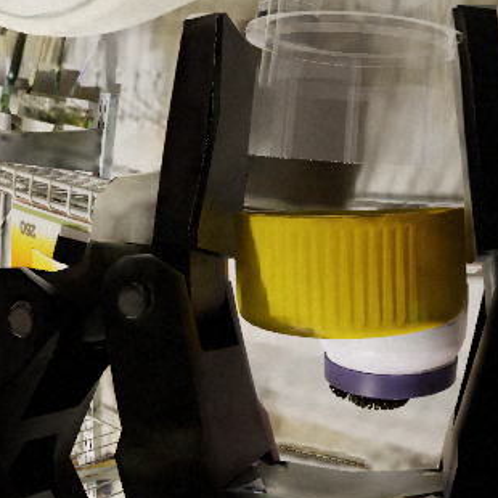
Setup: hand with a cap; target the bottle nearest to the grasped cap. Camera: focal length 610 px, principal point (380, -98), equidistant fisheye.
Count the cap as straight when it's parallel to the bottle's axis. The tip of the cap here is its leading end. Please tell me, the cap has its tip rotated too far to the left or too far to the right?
Too far to the left.
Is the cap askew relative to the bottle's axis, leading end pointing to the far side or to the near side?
far side
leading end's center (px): (348, 212)
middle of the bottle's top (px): (348, 163)
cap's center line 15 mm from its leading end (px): (352, 306)
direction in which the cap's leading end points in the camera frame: [-0.04, -0.88, 0.46]
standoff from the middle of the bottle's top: 7.7 mm
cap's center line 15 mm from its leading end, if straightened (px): (343, 304)
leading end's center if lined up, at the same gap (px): (345, 214)
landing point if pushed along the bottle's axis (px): (351, 163)
